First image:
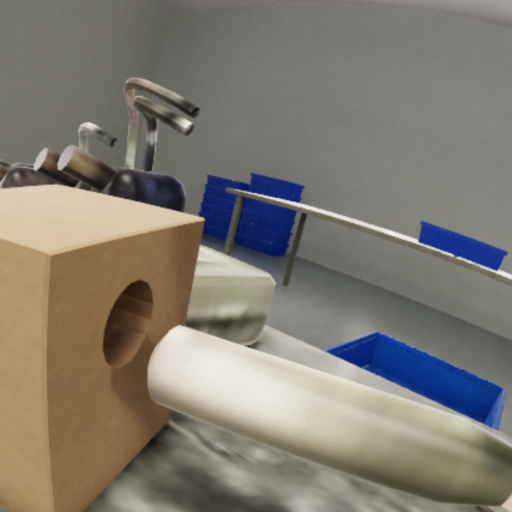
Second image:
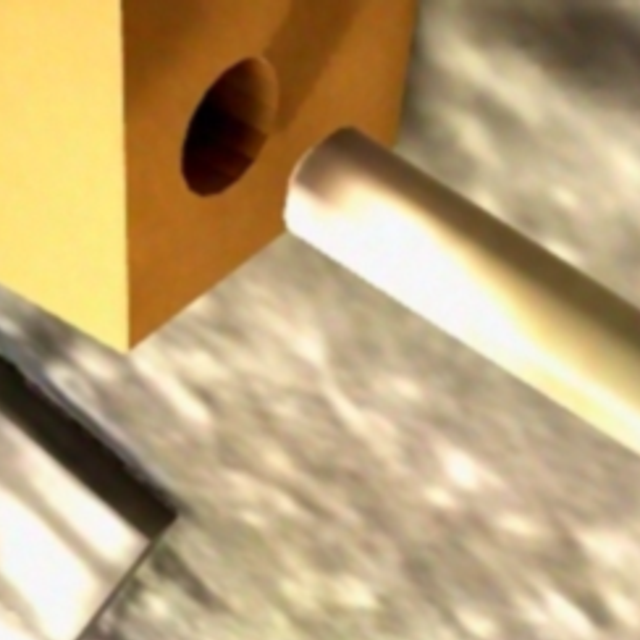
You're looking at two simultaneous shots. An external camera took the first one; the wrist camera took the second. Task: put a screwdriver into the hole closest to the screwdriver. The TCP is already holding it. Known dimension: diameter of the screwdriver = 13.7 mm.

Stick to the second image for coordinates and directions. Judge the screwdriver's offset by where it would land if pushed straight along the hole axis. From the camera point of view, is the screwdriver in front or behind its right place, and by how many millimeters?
Behind, 4.1 mm
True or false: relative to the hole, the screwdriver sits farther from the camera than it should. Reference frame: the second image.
True
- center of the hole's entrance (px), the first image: x=129, y=324
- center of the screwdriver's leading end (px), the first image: x=160, y=360
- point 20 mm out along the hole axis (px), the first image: x=230, y=361
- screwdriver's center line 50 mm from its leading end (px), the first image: x=447, y=459
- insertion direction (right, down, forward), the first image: [-0.93, -0.31, 0.18]
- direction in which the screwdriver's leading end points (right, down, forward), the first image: [-0.92, -0.30, 0.24]
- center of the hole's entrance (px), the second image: x=231, y=128
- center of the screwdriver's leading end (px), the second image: x=310, y=171
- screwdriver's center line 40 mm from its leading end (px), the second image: x=604, y=358
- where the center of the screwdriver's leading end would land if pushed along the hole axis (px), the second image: x=248, y=136
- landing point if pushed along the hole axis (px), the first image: x=119, y=344
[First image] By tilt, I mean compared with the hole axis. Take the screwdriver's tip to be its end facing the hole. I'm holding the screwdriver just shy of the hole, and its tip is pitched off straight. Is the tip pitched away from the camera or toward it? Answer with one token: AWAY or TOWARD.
AWAY
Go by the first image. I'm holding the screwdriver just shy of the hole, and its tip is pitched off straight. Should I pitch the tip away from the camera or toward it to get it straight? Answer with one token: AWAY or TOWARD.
TOWARD
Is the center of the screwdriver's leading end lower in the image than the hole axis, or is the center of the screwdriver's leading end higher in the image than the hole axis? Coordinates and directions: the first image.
lower
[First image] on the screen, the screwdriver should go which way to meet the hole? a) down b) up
b
